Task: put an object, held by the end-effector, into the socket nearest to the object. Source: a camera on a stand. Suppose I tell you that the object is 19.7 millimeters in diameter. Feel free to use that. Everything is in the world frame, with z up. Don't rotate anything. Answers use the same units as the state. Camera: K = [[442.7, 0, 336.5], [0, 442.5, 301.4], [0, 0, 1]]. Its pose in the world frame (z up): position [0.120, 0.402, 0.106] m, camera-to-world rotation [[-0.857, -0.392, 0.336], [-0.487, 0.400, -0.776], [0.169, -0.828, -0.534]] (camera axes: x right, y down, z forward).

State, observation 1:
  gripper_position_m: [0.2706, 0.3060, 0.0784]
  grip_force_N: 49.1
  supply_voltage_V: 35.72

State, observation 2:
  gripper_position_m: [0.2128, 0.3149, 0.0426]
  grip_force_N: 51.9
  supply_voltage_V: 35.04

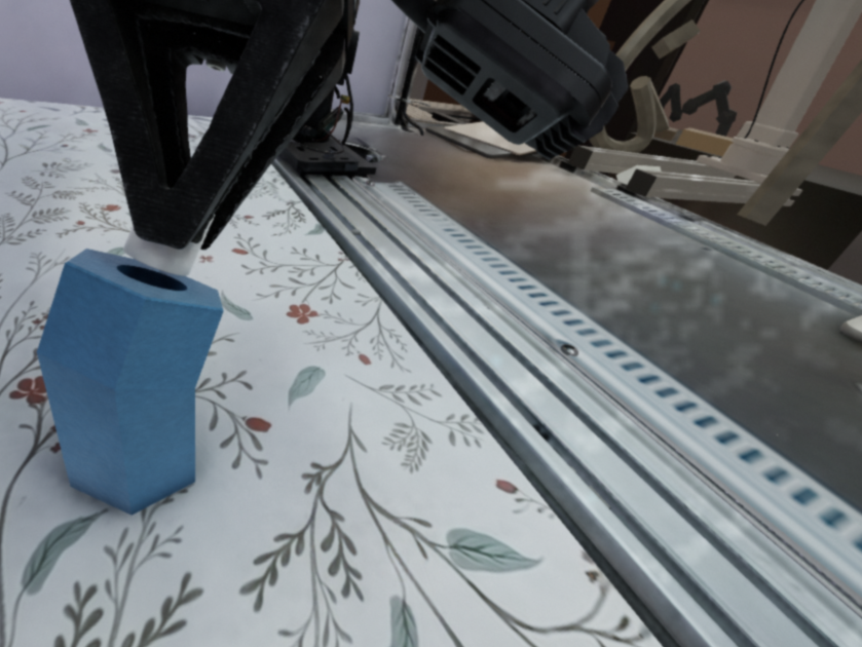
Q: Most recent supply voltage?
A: 35.04 V
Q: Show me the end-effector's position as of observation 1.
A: [0.2706, 0.3060, 0.0784]
